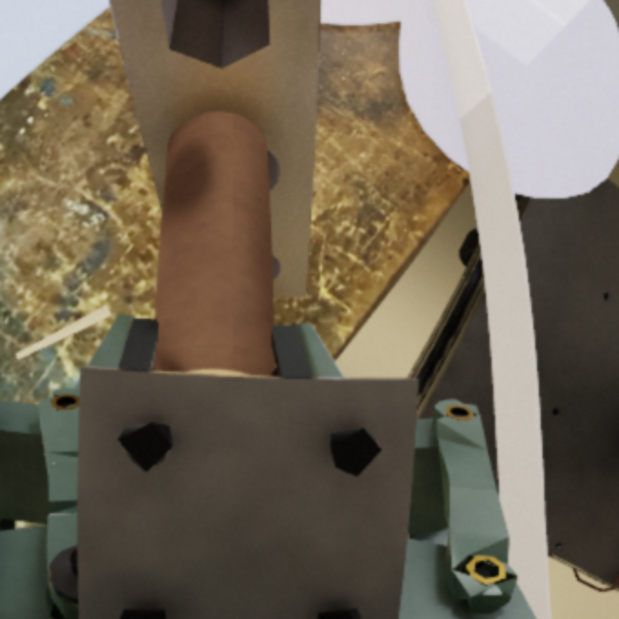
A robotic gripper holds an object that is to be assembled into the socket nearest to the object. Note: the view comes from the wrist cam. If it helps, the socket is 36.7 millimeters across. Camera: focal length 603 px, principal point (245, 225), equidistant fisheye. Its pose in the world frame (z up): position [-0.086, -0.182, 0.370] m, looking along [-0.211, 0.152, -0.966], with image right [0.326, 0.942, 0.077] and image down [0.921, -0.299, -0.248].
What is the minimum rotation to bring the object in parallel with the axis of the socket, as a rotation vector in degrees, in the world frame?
[0, -1, -1]

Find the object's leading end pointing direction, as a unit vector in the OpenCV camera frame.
[-0.01, -0.82, 0.57]

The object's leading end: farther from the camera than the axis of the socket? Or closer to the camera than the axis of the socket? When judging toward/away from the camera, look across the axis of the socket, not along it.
Closer

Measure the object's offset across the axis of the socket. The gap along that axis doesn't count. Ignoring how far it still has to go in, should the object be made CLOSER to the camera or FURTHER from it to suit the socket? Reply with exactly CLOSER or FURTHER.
FURTHER

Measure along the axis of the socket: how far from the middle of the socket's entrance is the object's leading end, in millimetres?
5.0 mm

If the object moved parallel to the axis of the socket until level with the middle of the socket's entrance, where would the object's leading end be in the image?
(218, 131)

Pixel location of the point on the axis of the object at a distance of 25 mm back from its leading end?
(216, 197)

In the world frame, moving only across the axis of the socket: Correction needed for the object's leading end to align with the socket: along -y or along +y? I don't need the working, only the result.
+y

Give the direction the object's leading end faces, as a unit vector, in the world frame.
[-0.88, 0.32, -0.35]

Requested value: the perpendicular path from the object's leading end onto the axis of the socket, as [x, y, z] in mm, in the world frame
[10.0, 3.3, -20.6]

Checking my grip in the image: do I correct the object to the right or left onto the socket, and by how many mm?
Right, 5.9 mm

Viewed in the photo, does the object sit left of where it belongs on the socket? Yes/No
Yes

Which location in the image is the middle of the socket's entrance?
(232, 172)

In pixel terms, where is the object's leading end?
(217, 141)

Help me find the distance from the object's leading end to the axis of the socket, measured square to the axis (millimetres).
23.1
